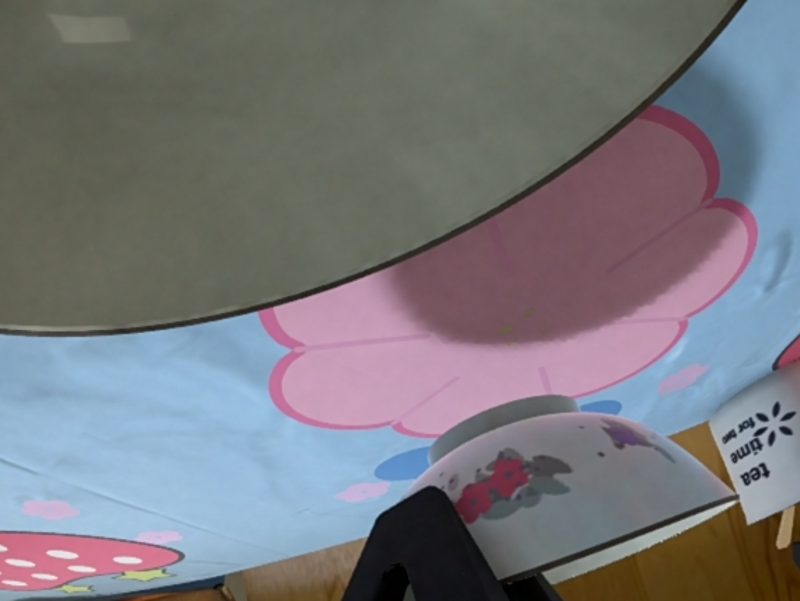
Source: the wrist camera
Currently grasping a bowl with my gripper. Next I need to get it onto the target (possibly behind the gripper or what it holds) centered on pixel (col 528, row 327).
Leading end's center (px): (504, 435)
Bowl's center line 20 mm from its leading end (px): (531, 510)
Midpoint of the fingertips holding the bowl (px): (429, 504)
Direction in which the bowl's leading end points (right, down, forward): [-0.28, -0.87, 0.42]
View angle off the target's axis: 61 degrees
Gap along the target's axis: 33.6 mm
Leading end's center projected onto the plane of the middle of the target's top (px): (467, 325)
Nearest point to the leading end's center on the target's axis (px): (567, 429)
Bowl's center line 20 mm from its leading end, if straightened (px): (529, 511)
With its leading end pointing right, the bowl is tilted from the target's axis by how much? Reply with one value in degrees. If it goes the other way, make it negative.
-1
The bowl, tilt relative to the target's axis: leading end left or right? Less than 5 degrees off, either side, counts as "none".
none
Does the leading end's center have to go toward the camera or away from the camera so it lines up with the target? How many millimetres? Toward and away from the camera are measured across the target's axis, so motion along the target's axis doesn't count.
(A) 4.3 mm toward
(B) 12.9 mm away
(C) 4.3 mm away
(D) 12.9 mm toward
B
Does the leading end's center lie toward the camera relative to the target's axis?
Yes
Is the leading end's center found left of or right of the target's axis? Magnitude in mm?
16.0 mm left
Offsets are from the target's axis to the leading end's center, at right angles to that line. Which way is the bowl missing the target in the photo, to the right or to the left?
It's missing it to the left.
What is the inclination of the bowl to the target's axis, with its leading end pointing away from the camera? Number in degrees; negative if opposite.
0
